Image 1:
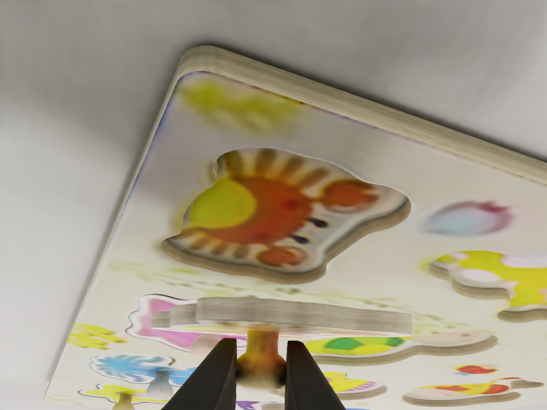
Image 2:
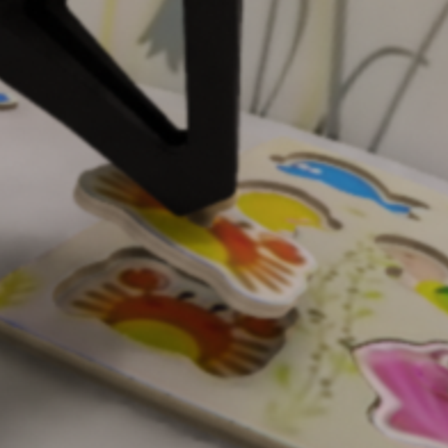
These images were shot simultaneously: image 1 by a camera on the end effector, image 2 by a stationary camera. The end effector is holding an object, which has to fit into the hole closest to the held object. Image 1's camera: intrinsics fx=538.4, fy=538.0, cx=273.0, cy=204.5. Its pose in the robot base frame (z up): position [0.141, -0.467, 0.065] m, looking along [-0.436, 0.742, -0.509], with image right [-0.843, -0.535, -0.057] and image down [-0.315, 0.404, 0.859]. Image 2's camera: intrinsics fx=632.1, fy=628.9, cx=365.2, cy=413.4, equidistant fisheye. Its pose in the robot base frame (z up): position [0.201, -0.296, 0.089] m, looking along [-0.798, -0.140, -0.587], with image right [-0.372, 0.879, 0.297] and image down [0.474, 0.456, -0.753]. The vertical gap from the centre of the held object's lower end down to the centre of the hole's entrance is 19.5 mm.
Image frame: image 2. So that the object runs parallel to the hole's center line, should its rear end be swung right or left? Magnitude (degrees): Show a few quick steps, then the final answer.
Leading end at (198, 234)
10 mm back along its center line: (216, 198)
If it were straight, that would be at (206, 195)
The difference has a component of 10.8 px right
At about 4.29 px/mm, that's 10.8 / 4.29 = 2.5 mm
Its rear end leans asin(2.5 / 10) = 14° that way, so its leading end points left
=> 14 deg left

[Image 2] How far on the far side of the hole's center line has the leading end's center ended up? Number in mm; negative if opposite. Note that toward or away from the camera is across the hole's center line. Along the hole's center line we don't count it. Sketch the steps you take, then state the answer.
Image 2: leading end at (198, 234), hole at (178, 301)
Image 1: leading end at (270, 314), hole at (276, 231)
Let g be the gap along the axis, d the offset away from image 2's camera, and s the offset to the right in image 2
s ≈ 1.8 mm
In image 2 it looks 16.6 mm out along the axis: 0.86 g + 0.51 d = 16.6
In image 1 it looks -0.3 mm across the axis (right is positive): 1.0 d + 0.02 s = -0.3
Solving: g = 19.5 mm, d = -0.3 mm
=> -0.3

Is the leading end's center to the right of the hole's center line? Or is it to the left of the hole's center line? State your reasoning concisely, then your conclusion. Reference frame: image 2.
Leading end at (198, 234), hole at (178, 301)
Gap along the axis ≈ 19.5 mm
Pushed straight in, it lands at (185, 303)
Its miss has a component of 7.1 px right
Scale that way ≈ 3.91 px/mm
Offset = 7.1 / 3.91 = 1.8 mm
=> Right
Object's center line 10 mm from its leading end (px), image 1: (267, 362)
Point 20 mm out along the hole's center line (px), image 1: (271, 313)
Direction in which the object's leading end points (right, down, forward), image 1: [0.05, -0.96, 0.28]
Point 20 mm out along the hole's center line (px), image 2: (191, 230)
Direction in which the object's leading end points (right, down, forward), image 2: [-0.52, 0.70, 0.49]
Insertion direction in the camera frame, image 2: [-0.30, 0.75, 0.59]
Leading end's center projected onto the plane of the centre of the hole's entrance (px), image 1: (275, 234)
